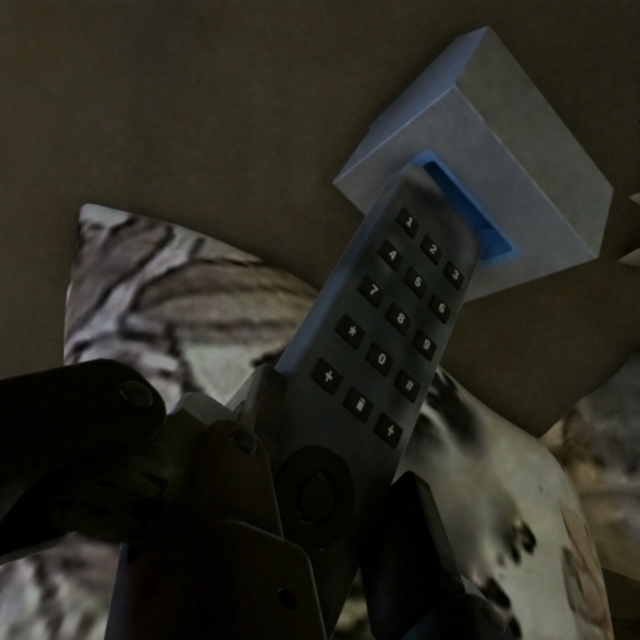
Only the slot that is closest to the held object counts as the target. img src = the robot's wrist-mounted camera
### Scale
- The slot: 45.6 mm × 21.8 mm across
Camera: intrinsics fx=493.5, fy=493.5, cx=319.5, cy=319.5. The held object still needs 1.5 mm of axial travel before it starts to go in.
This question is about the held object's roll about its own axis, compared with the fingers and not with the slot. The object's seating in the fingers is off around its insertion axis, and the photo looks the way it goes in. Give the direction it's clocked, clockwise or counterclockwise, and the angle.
clockwise, 12.6°
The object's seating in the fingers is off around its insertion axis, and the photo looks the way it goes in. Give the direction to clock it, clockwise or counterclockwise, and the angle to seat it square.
counterclockwise, 12.6°
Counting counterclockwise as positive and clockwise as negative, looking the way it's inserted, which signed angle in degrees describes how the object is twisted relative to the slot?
-4.2°
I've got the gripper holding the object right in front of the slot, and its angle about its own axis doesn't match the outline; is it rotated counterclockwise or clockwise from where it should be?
It's rotated 4.2° clockwise from where it should be.
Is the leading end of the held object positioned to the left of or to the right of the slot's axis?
Left
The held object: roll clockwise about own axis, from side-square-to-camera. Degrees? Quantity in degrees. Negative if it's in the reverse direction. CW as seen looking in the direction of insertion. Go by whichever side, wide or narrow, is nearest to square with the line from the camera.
32.3
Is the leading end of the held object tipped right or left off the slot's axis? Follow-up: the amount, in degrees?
1.0° left
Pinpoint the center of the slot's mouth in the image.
[451, 218]
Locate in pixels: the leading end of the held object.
[431, 213]
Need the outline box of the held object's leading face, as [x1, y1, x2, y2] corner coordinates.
[387, 160, 483, 252]
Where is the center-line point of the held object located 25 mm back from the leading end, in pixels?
[408, 260]
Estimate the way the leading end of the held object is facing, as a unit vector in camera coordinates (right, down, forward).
[0.42, -0.75, 0.51]
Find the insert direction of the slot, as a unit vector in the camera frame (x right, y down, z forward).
[0.44, -0.74, 0.51]
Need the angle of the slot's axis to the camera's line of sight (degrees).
42.6
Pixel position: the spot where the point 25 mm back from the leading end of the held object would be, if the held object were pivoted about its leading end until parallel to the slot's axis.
[407, 259]
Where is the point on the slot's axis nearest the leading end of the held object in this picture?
[450, 221]
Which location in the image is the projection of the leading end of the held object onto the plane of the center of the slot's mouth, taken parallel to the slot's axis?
[432, 211]
